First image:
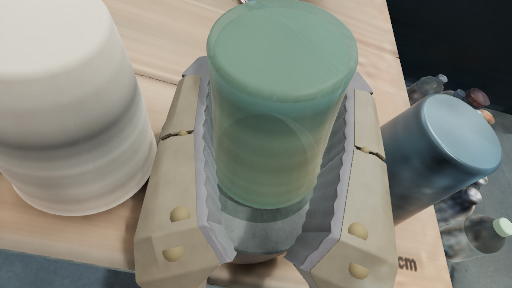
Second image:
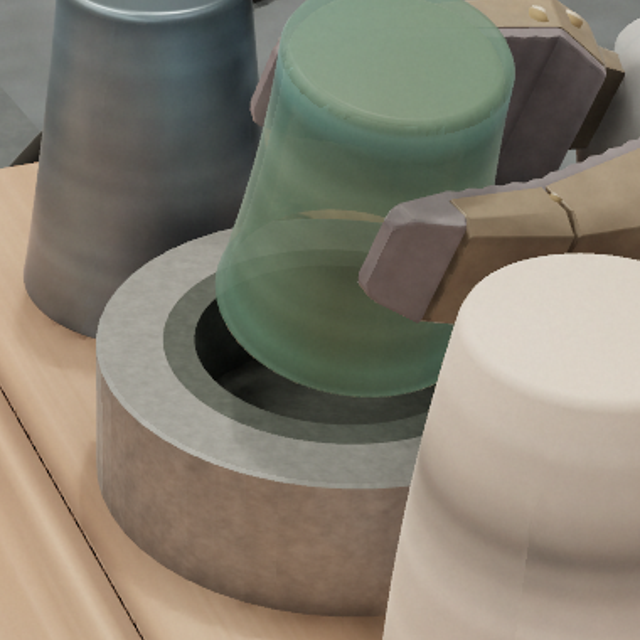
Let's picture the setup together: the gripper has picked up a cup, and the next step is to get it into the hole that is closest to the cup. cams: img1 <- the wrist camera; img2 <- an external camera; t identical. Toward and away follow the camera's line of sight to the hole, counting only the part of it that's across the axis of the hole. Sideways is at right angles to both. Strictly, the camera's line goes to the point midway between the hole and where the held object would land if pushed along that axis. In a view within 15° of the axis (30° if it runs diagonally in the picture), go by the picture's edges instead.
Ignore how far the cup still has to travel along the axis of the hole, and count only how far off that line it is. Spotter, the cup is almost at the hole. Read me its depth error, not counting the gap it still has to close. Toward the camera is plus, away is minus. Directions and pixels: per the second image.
-6 mm

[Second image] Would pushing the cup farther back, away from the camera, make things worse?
Yes

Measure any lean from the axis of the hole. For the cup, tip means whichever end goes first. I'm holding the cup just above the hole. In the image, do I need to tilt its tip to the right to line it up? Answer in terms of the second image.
Yes

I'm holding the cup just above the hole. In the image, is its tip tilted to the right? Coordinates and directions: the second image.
No

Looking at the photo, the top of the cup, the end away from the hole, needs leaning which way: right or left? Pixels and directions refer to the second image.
left

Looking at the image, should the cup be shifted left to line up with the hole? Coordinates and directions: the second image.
Yes

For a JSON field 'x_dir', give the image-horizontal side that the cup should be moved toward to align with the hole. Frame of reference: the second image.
left

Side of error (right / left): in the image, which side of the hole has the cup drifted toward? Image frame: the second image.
Right

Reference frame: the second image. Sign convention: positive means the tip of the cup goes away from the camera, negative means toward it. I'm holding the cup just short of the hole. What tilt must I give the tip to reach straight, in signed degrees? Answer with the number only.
-12

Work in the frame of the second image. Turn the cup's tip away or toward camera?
toward
